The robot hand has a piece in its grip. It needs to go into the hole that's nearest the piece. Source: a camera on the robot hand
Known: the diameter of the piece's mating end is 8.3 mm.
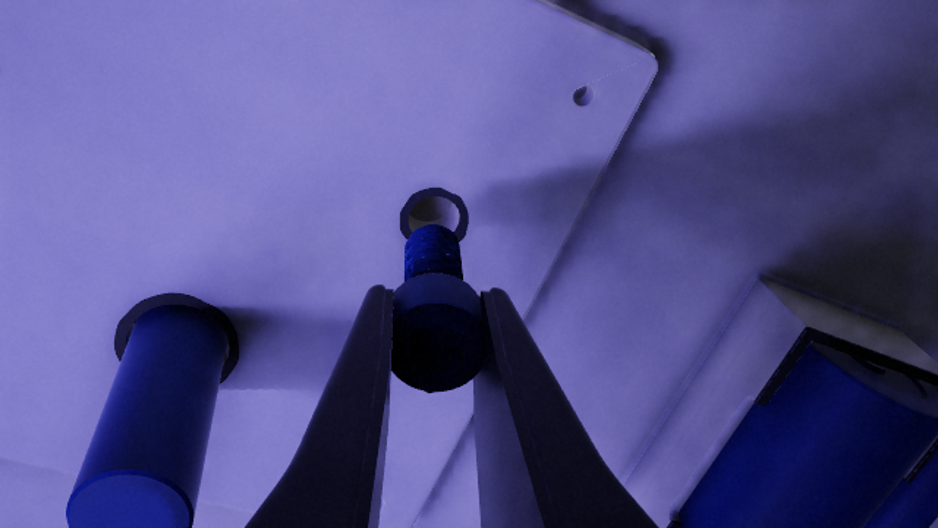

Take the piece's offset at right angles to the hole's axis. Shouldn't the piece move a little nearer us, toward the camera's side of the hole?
No
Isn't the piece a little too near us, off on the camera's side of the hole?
Yes
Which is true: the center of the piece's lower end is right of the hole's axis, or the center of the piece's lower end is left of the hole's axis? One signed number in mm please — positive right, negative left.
-1.4
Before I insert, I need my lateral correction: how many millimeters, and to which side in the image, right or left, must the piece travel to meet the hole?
1.4 mm, right
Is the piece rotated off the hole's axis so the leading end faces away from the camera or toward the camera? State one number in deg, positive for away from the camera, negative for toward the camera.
+2
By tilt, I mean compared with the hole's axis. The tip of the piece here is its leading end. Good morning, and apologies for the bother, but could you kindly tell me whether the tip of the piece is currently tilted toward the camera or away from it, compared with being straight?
Away
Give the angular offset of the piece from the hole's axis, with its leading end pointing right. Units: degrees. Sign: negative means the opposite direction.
+6
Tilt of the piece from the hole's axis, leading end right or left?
right
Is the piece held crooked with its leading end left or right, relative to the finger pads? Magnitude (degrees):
right, 1°
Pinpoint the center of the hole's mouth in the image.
[434, 220]
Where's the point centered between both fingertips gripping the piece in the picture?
[430, 301]
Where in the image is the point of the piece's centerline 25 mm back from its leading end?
[433, 336]
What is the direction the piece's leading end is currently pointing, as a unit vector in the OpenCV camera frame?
[-0.04, -0.45, 0.89]
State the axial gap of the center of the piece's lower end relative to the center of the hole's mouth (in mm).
17.0 mm
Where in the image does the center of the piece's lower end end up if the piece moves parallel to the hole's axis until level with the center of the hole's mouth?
[420, 202]
